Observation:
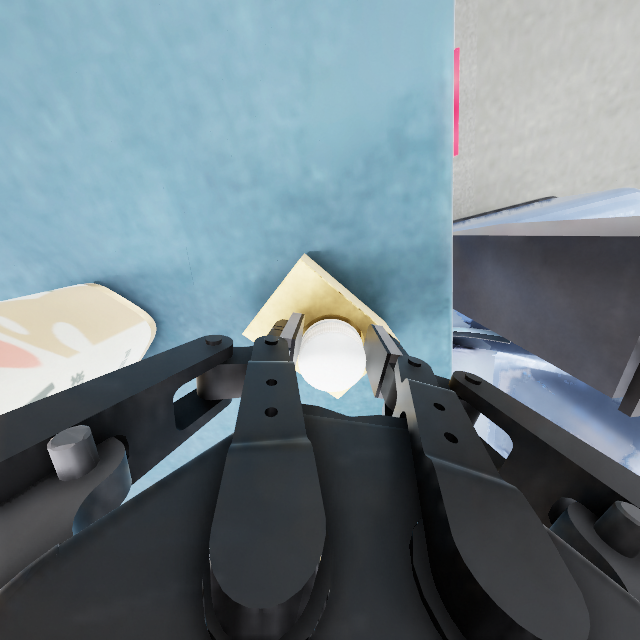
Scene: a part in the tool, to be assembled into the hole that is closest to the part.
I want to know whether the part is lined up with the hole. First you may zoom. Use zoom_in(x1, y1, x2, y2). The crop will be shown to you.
zoom_in(250, 290, 390, 430)
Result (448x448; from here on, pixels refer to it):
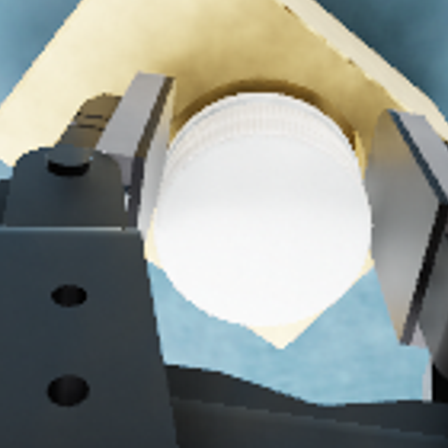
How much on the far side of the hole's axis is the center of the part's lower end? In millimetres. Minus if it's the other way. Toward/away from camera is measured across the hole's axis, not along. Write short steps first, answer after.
Leading end at (259, 187), hole at (259, 177)
Gap along the axis ≈ 3.4 mm
Pushed straight in, it lands at (258, 178)
Its miss has a component of 1.1 px to the far side
Scale that way ≈ 4.53 px/mm
Offset = 1.1 / 4.53 = 0.2 mm
Final answer: 0.2
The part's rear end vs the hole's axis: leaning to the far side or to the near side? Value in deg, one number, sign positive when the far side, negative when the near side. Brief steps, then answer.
Leading end at (259, 187)
10 mm back along its center line: (261, 211)
If it were straight, that would be at (262, 215)
The difference has a component of 4.2 px to the near side
At about 4.89 px/mm, that's 4.2 / 4.89 = 0.9 mm
Its rear end leans asin(0.9 / 10) = 5° that way, so its leading end points to the far side
Final answer: -5
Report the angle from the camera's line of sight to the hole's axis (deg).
29°
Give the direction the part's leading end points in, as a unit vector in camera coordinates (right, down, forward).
[0.02, -0.29, 0.96]
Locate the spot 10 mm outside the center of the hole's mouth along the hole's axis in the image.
(262, 204)
